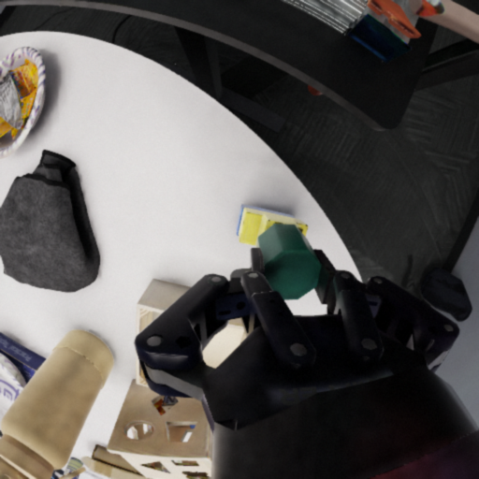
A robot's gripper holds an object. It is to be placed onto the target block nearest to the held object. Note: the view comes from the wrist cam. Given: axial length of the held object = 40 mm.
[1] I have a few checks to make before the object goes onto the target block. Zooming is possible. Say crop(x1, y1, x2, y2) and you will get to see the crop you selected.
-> crop(240, 200, 340, 300)
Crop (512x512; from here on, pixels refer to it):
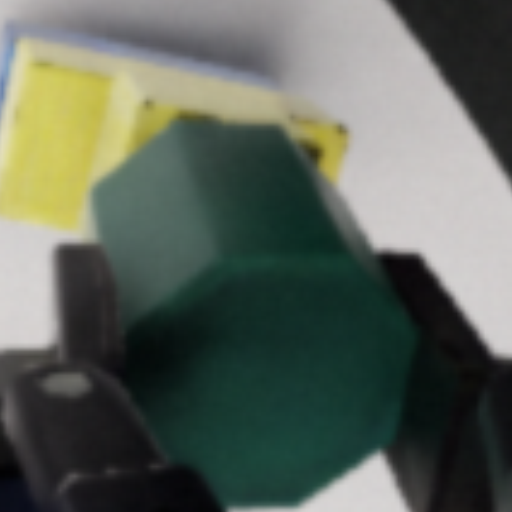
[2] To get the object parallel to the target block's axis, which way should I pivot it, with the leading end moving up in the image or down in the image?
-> down
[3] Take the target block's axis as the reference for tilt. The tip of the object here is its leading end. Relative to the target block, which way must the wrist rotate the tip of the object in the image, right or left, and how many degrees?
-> Left, 2 degrees
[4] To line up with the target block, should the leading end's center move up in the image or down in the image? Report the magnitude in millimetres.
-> up, 0.4 mm
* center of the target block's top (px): [209, 213]
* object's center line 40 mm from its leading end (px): [261, 392]
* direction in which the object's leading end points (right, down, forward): [-0.01, -0.44, 0.90]
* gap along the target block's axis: 11.0 mm
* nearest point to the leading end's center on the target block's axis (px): [223, 235]
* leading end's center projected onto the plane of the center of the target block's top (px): [196, 216]
